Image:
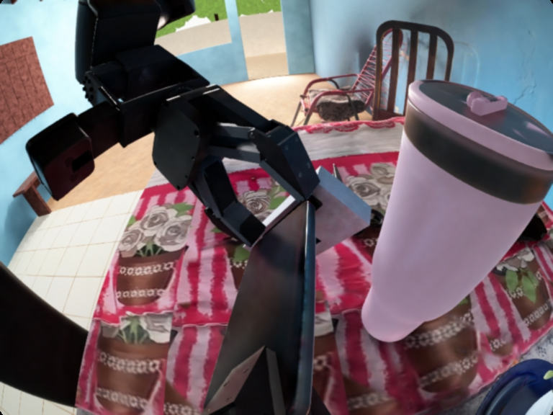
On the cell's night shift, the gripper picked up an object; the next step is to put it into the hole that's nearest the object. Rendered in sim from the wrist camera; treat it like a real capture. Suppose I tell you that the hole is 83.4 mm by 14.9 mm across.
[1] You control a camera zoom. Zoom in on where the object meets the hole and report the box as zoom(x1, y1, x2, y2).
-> zoom(140, 150, 390, 400)
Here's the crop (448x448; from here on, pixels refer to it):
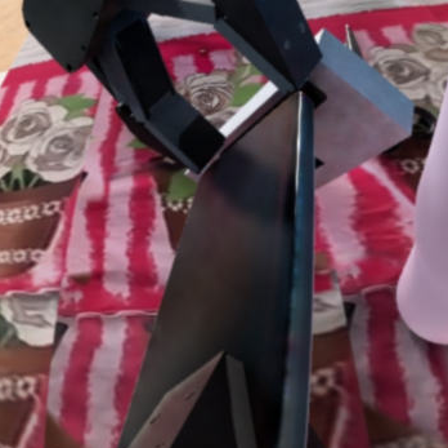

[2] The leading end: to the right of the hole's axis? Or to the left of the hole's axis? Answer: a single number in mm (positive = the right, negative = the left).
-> -5.2

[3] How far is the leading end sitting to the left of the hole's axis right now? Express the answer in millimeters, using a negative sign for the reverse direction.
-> 5.2

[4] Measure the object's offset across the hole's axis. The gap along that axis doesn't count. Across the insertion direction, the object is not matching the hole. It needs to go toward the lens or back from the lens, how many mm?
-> Back from the lens, 6.5 mm.

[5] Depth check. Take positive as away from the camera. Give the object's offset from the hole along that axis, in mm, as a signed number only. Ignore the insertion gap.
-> -6.5

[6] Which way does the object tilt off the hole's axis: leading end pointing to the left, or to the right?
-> Left

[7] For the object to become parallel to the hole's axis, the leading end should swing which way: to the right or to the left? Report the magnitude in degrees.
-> 8° right

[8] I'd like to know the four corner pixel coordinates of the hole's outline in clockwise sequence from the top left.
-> [220, 153], [301, 82], [325, 101], [240, 166]

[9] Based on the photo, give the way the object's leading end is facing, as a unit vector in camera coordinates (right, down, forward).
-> [0.13, -0.51, 0.85]

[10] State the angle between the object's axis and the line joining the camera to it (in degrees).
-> 36

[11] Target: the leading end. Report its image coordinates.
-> [253, 136]

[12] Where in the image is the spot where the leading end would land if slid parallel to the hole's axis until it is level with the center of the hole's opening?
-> [261, 119]

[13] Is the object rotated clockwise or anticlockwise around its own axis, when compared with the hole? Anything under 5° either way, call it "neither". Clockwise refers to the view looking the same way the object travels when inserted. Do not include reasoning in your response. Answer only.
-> Clockwise

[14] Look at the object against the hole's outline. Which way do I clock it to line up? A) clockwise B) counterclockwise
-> B

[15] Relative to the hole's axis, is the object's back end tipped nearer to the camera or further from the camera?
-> Nearer

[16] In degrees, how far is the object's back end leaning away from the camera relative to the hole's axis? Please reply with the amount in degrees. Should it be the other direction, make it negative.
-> -17

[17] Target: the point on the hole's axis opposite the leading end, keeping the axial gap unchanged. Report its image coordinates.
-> [259, 147]

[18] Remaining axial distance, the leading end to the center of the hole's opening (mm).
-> 12.5 mm

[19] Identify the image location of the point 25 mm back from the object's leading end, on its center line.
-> [247, 168]

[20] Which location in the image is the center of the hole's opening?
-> [266, 130]
